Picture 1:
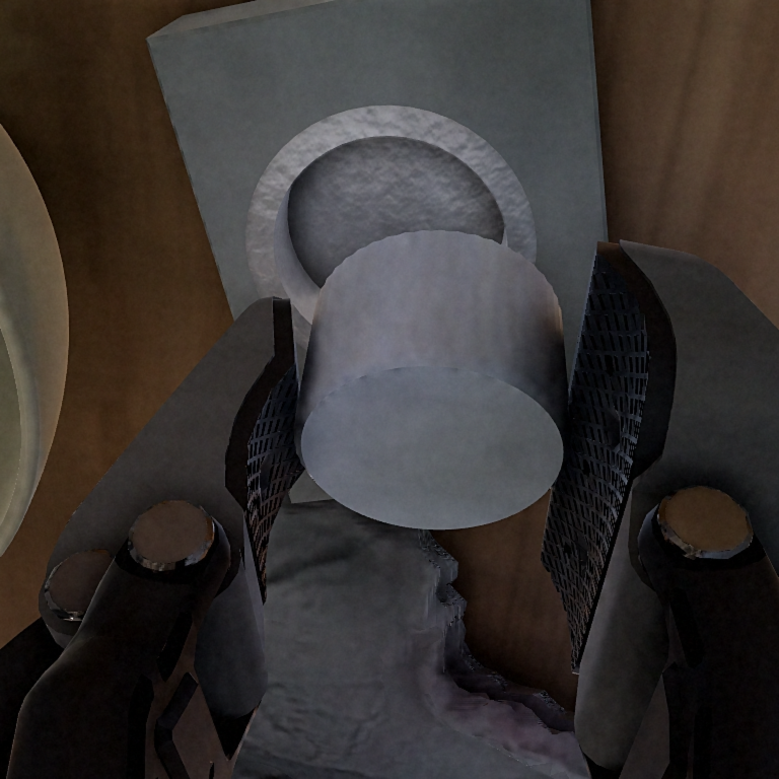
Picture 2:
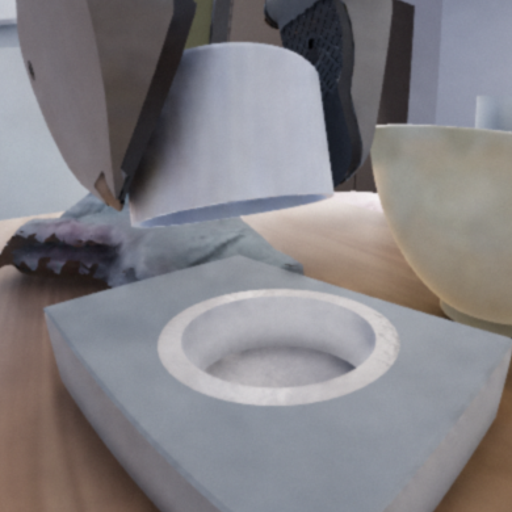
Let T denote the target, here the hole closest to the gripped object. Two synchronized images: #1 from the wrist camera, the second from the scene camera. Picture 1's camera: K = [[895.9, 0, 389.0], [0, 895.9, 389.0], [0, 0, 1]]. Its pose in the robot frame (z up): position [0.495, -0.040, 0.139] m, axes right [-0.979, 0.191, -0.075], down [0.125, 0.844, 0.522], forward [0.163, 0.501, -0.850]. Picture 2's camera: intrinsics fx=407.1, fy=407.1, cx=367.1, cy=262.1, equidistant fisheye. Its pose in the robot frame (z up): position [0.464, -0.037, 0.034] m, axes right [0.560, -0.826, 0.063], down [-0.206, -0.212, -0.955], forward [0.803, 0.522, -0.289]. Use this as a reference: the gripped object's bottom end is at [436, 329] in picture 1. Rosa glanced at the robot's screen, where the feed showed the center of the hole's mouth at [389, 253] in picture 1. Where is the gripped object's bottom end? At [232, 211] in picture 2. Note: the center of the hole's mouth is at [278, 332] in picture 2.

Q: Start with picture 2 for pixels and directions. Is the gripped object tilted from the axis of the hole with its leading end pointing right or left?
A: right

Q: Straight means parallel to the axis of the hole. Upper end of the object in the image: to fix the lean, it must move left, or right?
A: right

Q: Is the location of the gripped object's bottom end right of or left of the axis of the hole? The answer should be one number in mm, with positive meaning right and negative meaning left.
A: -8.3

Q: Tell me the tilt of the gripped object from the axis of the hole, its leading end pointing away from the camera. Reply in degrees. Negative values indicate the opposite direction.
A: -14

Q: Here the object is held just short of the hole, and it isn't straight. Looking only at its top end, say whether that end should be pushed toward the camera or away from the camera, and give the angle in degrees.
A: Toward the camera, 14°

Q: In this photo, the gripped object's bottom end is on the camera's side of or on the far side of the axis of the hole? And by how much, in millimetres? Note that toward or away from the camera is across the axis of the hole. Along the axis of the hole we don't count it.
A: camera's side, 3.7 mm

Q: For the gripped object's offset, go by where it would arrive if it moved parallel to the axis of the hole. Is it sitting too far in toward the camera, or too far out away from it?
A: Too far in toward the camera
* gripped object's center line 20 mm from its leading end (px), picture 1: [431, 433]
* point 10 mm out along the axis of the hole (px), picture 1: [384, 277]
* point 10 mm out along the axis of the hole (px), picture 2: [277, 287]
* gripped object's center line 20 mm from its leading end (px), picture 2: [221, 104]
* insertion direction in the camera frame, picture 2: [-0.06, 0.96, 0.29]
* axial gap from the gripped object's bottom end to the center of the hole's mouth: 26.0 mm
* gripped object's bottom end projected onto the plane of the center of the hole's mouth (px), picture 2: [238, 342]
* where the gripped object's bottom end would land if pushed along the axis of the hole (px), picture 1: [441, 259]

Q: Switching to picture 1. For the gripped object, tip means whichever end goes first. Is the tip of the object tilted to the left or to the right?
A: The tip is tilted to the left.

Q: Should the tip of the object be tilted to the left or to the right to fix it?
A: The tip should be tilted to the right.
